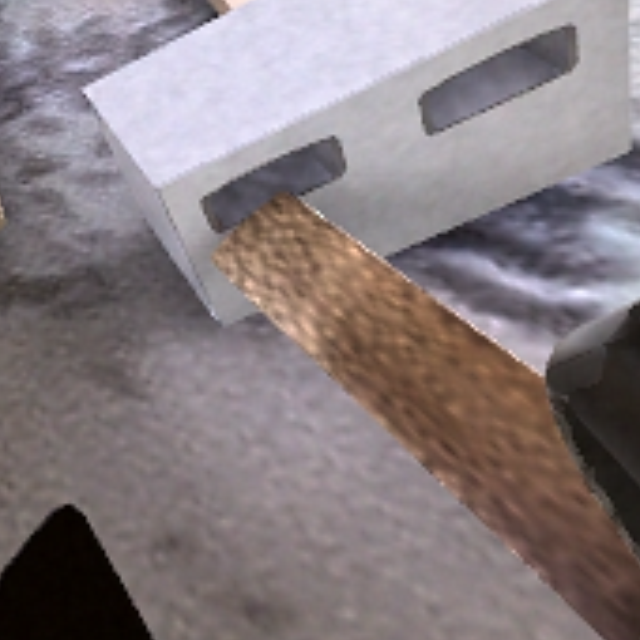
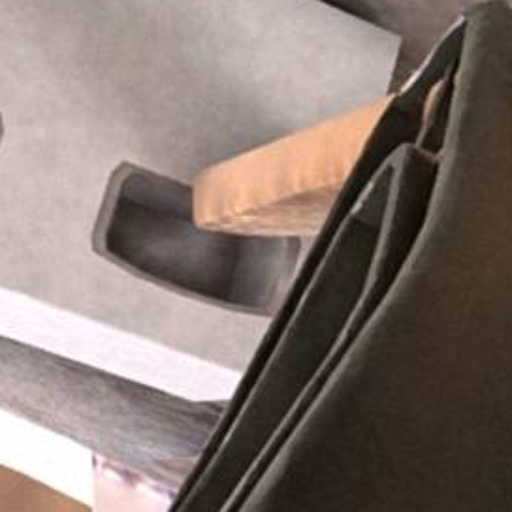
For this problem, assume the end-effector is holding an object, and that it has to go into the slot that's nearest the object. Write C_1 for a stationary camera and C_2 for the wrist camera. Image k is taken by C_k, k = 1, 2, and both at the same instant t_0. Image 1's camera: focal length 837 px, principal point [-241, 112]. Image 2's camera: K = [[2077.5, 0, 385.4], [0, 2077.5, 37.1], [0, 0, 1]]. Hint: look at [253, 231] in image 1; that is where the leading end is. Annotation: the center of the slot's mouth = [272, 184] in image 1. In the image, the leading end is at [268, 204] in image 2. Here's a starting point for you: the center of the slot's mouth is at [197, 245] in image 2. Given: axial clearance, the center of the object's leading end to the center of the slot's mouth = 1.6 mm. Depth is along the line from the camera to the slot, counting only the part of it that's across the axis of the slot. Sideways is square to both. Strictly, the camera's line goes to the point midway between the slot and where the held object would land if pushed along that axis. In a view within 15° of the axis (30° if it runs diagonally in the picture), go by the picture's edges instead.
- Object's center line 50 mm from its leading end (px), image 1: [593, 515]
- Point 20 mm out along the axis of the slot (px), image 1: [363, 282]
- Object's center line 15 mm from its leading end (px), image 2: [316, 190]
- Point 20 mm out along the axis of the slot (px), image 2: [288, 225]
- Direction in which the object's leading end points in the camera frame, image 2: [-0.34, 0.16, 0.93]
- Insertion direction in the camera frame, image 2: [-0.47, 0.17, 0.86]
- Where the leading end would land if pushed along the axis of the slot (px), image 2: [261, 206]
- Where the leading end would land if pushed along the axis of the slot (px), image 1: [247, 223]

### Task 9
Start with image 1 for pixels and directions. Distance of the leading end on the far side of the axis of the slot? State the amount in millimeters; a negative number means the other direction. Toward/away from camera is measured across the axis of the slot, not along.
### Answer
4.5

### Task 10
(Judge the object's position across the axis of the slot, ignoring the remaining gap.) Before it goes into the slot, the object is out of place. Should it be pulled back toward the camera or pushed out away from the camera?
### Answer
Pulled back

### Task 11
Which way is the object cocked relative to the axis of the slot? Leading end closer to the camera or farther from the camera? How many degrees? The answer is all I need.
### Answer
Farther, 2°

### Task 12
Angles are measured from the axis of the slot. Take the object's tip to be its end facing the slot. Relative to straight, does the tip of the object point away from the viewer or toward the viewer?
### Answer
away

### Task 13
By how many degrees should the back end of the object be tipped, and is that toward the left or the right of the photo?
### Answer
8°, toward the left.

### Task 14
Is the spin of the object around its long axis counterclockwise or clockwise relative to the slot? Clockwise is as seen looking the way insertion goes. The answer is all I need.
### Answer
Counterclockwise

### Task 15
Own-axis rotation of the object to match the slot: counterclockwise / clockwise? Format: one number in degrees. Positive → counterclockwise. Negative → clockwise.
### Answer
-18

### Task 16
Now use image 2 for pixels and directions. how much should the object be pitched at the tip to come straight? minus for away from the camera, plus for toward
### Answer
+9°

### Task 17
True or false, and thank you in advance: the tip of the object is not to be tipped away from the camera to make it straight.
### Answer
True
